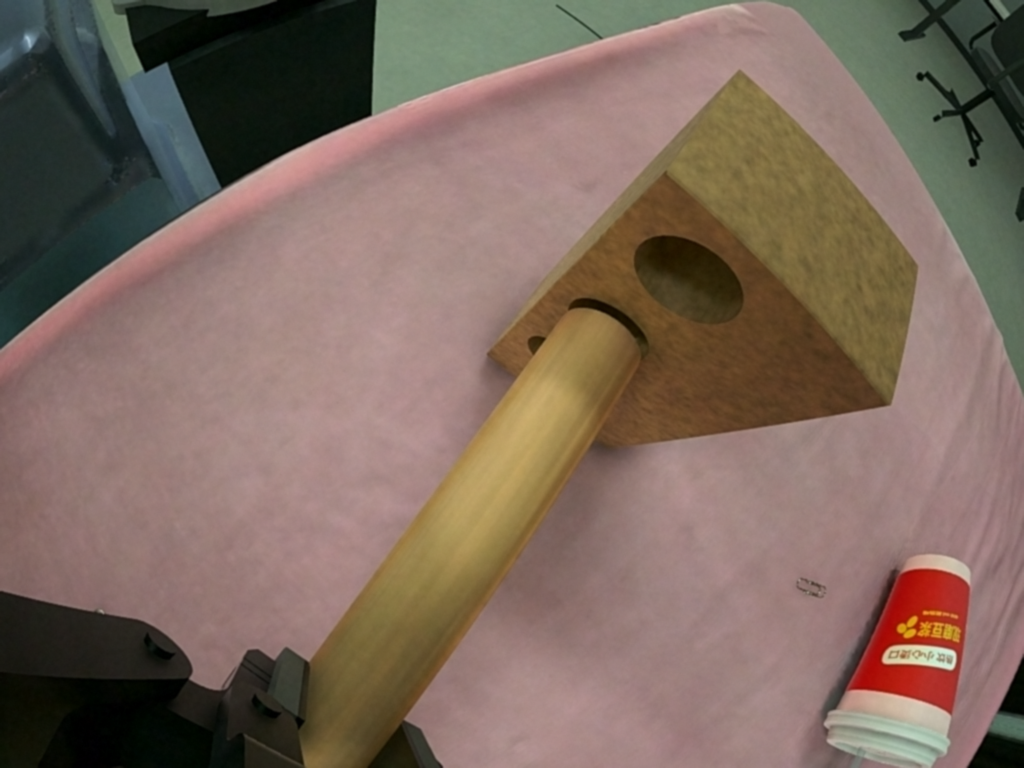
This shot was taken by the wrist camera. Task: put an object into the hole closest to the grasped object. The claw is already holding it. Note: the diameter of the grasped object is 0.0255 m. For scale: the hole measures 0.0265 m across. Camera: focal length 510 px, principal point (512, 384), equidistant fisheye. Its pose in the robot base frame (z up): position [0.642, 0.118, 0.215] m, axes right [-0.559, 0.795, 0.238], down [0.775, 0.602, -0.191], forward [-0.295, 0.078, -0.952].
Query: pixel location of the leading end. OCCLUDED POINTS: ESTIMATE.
(601, 339)

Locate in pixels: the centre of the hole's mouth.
(607, 330)

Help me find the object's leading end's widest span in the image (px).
90

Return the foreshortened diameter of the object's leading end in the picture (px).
48

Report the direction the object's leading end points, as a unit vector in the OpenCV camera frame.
[0.55, -0.74, 0.38]

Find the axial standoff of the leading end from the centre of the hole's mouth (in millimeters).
3.2

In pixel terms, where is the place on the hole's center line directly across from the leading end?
(602, 339)

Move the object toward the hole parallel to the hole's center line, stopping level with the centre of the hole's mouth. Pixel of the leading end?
(607, 330)

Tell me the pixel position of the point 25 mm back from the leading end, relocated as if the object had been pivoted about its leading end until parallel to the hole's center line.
(555, 409)

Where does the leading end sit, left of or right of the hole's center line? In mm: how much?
0.1 mm left

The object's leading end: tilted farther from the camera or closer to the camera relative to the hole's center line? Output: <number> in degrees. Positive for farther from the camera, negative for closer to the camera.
5

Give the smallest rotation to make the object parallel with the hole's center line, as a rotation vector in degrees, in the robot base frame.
[0, 5, 1]

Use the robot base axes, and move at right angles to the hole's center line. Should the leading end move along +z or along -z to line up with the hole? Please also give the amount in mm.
0.0 mm

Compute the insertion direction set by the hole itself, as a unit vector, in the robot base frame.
[-1.00, 0.00, 0.00]

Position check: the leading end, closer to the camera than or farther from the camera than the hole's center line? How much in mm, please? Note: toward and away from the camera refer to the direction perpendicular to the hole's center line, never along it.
0.0 mm
